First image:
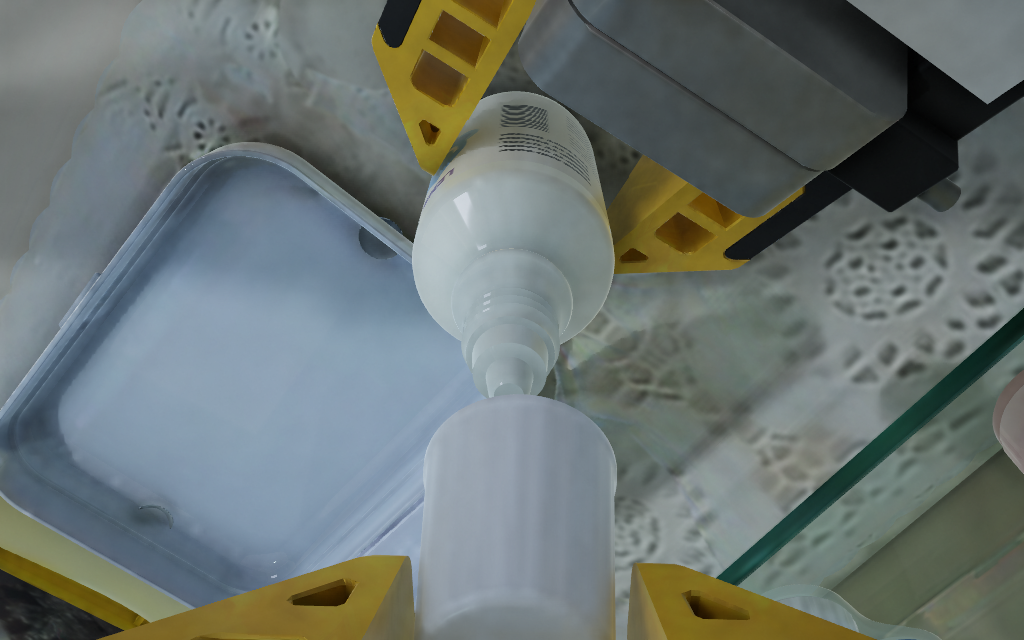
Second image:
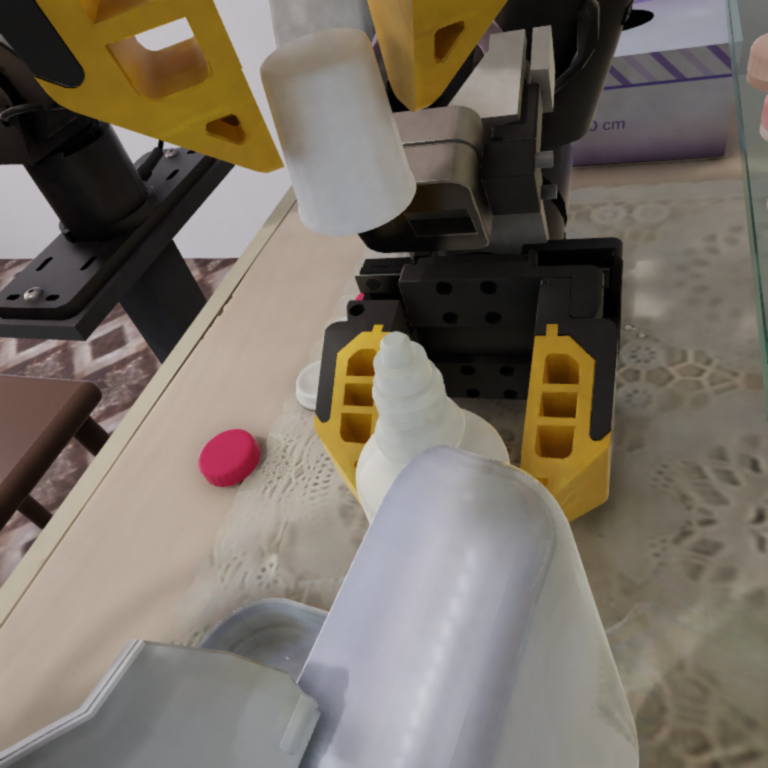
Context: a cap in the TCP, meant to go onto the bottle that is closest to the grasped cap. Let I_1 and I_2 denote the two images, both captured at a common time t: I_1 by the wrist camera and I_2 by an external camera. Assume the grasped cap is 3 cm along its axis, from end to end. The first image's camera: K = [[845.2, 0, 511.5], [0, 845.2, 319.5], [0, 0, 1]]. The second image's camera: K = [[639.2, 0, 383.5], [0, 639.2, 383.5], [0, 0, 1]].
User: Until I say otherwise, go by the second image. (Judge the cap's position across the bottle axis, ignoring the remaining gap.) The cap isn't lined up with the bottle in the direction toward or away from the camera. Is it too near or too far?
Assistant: Too far
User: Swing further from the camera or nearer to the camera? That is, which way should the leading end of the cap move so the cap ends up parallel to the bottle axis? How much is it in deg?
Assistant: Nearer, 1°
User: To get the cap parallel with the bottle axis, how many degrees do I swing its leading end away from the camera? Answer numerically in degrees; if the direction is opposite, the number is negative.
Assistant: -1
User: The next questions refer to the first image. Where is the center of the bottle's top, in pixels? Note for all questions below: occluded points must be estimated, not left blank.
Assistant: [508, 395]
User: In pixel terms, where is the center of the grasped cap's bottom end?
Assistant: [520, 471]
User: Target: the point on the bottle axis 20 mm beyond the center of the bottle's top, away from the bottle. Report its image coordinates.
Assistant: [504, 472]
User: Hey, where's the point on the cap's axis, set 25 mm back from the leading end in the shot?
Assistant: [514, 627]
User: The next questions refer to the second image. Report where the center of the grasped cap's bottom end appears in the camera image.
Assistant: [358, 201]
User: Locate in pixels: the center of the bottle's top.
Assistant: [393, 338]
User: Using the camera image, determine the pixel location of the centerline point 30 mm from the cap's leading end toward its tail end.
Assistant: [312, 50]
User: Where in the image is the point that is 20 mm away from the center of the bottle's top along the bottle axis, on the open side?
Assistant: [371, 268]
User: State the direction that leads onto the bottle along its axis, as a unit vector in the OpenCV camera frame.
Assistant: [0.24, 0.68, 0.69]
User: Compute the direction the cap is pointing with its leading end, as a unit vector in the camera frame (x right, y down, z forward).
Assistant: [0.23, 0.67, 0.70]
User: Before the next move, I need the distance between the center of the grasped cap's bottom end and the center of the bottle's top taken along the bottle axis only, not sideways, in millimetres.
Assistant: 30.6 mm
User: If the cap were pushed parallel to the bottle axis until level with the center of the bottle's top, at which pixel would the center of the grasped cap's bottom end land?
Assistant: [391, 313]
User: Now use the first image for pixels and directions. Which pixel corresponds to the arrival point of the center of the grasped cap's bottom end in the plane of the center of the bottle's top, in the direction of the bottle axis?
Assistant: [523, 350]
